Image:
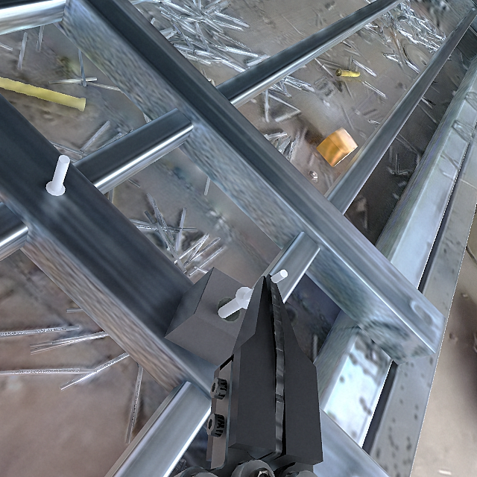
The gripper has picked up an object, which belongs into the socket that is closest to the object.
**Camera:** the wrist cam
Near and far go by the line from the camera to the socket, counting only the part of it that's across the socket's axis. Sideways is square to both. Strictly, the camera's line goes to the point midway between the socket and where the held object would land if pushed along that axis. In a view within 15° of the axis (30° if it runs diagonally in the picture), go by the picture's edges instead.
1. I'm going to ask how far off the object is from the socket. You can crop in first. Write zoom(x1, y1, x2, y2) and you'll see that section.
zoom(160, 270, 260, 370)
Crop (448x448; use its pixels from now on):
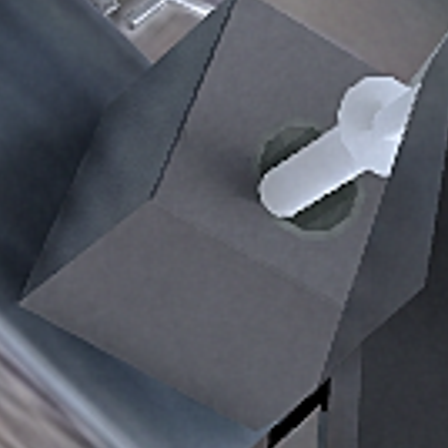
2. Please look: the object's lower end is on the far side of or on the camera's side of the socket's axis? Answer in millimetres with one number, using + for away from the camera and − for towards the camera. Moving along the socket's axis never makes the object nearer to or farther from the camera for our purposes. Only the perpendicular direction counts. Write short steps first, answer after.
Leading end at [282, 192], socket at [308, 178]
Gap along the axis ≈ 1.6 mm
Pushed straight in, it lands at [274, 197]
Its miss has a component of 38.7 px towards the camera
Scale that way ≈ 8.34 px/mm
Offset = 38.7 / 8.34 = 4.6 mm
Answer: -4.6
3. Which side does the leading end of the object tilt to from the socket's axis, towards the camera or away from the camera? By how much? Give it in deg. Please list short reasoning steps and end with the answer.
If it were straight, the object would be seen about 35° from end-on
It's seen about 26° from end-on
Its tail end leans 35 - 26 = 9° towards the camera, so its leading end points away from the camera
Answer: Away, 9 degrees
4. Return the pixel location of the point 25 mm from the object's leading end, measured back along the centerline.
[389, 122]
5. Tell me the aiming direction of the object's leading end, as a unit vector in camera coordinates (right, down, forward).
[-0.40, 0.39, 0.83]
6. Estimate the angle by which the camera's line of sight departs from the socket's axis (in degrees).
35 degrees
